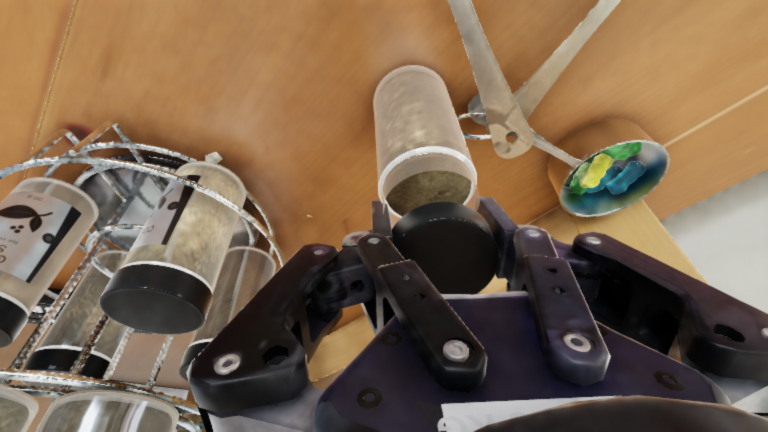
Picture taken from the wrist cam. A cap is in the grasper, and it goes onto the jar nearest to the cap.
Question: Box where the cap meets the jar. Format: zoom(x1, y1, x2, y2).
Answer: zoom(330, 130, 560, 360)
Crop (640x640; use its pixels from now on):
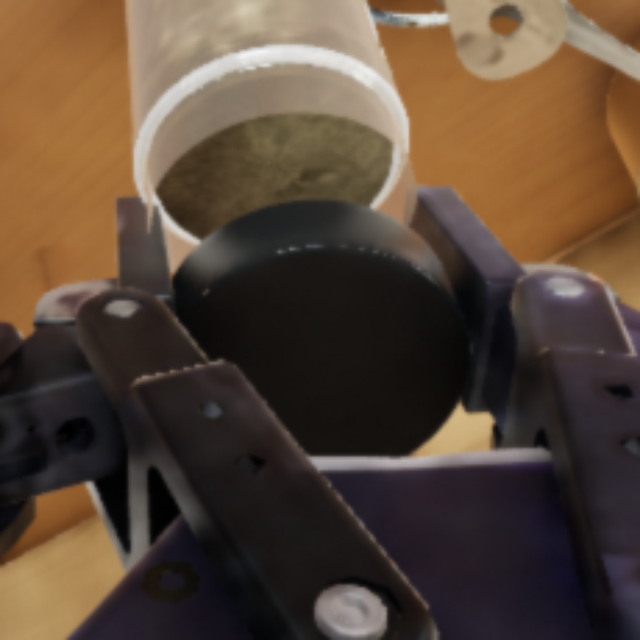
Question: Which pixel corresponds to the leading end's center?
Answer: [304, 324]
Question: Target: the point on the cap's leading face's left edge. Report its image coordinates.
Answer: [163, 351]
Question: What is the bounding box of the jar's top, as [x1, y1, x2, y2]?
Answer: [153, 74, 392, 252]
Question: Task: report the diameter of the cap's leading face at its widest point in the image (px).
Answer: 293
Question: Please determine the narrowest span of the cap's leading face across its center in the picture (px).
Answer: 232
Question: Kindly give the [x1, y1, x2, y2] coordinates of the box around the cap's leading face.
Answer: [159, 198, 450, 433]
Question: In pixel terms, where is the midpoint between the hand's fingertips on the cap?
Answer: [279, 239]
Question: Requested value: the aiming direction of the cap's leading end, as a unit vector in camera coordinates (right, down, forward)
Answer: [0.00, -0.52, 0.85]
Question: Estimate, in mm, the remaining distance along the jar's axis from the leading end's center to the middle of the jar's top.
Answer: 18.4 mm
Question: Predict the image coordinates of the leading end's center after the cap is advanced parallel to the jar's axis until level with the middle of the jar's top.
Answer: [287, 237]
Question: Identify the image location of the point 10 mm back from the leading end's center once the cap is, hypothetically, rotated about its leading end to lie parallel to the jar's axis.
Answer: [314, 378]
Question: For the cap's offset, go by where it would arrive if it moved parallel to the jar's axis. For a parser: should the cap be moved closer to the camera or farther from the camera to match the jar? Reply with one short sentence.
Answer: It should be moved closer to the camera.
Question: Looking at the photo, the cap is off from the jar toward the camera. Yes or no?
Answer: No
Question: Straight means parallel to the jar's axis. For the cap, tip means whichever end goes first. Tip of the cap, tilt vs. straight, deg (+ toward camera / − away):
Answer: -15°
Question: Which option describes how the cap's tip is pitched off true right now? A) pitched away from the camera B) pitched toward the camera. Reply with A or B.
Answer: A
